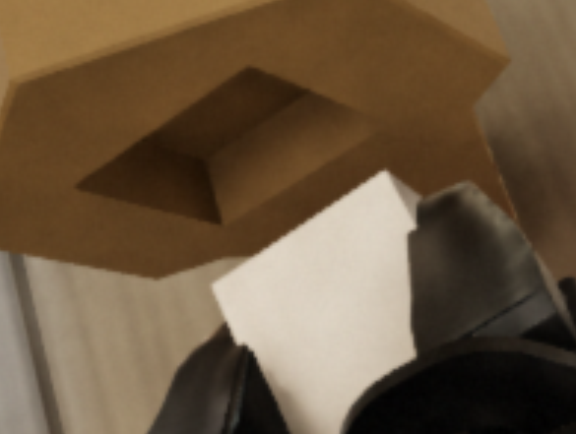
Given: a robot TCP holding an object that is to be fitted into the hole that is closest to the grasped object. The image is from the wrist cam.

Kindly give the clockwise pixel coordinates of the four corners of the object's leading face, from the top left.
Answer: (209, 284), (384, 167), (460, 225), (303, 325)
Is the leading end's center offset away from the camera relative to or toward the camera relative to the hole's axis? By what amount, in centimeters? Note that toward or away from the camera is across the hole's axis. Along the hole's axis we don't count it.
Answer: Away, 1.2 cm
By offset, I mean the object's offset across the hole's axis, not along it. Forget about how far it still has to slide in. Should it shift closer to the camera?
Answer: Yes
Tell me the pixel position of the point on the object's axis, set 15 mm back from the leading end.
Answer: (386, 344)
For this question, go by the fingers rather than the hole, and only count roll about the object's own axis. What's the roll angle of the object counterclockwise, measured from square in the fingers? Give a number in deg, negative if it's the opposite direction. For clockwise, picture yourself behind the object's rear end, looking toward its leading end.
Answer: 0
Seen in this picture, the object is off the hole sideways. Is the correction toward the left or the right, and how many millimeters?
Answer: Toward the left, 10 mm
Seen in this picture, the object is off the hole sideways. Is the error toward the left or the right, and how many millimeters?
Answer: Toward the right, 10 mm
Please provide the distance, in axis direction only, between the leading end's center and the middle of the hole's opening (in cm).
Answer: 1.4 cm
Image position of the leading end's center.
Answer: (340, 253)
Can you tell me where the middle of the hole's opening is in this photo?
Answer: (235, 154)
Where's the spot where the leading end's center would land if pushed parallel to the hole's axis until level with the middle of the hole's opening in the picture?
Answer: (313, 170)
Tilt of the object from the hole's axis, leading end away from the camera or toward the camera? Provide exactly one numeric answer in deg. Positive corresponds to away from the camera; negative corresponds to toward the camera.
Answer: 4
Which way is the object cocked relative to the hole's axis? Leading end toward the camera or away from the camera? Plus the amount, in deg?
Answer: Away, 4 degrees
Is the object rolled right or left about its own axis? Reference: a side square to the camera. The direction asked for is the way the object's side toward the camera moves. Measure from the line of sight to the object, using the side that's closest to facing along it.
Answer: Left
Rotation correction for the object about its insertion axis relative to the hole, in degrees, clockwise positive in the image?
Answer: -11
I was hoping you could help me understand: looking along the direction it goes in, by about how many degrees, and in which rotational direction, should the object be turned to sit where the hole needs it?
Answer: 11° counterclockwise
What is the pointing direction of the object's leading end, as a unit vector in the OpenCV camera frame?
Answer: [-0.40, -0.80, 0.45]
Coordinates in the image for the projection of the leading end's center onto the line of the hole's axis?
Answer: (262, 243)
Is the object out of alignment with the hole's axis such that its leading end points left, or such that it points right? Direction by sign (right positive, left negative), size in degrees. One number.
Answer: -8
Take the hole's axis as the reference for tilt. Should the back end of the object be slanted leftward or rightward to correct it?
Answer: It should be slanted leftward.
